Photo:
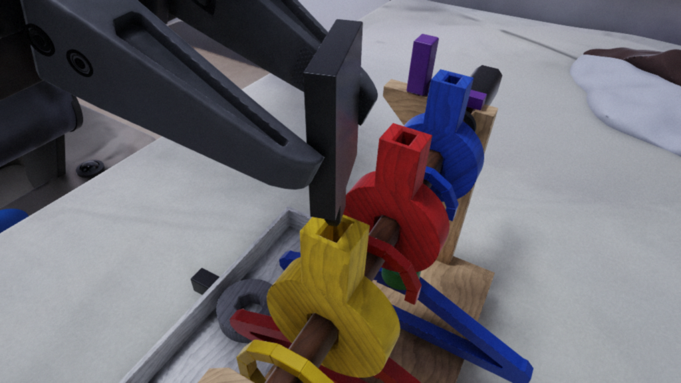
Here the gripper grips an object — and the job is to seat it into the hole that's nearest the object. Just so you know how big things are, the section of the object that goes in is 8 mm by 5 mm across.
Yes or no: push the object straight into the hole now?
No. Roll the object 16 deg clockwise, as seen from its top. Then push it straight in.

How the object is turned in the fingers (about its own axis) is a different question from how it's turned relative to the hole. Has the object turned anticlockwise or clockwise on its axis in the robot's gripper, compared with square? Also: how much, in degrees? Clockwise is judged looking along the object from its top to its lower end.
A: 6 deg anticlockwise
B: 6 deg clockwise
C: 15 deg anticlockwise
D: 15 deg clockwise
C

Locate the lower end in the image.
(335, 219)

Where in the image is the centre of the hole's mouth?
(335, 227)

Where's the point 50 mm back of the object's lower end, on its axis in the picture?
(335, 72)

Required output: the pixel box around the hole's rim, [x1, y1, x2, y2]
[317, 214, 352, 242]

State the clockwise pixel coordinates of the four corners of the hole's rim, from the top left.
(333, 214), (352, 222), (337, 242), (317, 233)

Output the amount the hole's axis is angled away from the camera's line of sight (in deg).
45 deg

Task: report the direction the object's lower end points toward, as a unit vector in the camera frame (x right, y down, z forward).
[-0.01, 0.74, 0.67]

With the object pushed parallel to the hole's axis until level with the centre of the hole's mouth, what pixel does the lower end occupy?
(334, 226)

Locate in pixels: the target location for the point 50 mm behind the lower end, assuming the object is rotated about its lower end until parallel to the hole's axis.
(340, 70)

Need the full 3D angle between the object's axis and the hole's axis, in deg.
2 deg
